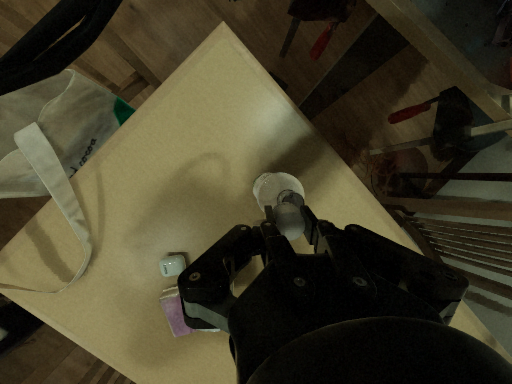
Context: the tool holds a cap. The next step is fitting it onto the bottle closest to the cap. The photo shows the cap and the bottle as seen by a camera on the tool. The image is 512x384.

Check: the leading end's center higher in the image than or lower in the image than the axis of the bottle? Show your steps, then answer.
Leading end at (284, 216), bottle at (293, 204)
Gap along the axis ≈ 4.5 mm
Pushed straight on, it lands at (283, 215)
Its miss has a component of 11.6 px down in the image
Scale that way ≈ 0.92 px/mm
Offset = 11.6 / 0.92 = 12.6 mm
So: Lower
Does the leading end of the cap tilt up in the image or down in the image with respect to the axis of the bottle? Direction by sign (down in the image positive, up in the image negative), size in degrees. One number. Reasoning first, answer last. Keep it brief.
Leading end at (284, 216)
20 mm back along its center line: (288, 225)
If it were straight, that would be at (290, 222)
The difference has a component of 2.7 px down in the image
At about 1.05 px/mm, that's 2.7 / 1.05 = 2.6 mm
Its back end leans asin(2.6 / 20) = 7° that way, so its leading end points up in the image
So: -7
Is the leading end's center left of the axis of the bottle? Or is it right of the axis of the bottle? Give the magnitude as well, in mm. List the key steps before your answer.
Leading end at (284, 216), bottle at (293, 204)
Gap along the axis ≈ 4.5 mm
Pushed straight on, it lands at (283, 215)
Its miss has a component of 9.1 px left
Scale that way ≈ 0.92 px/mm
Offset = 9.1 / 0.92 = 9.9 mm
So: Left, 9.9 mm
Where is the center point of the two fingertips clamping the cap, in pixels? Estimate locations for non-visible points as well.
(285, 214)
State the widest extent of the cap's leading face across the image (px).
31 px
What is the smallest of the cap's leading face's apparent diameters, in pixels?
29 px
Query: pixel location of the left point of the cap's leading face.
(269, 216)
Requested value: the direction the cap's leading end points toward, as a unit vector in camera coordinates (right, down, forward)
[-0.01, -0.25, 0.97]
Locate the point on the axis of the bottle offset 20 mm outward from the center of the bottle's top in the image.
(299, 208)
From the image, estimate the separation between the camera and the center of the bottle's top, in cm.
18.1 cm
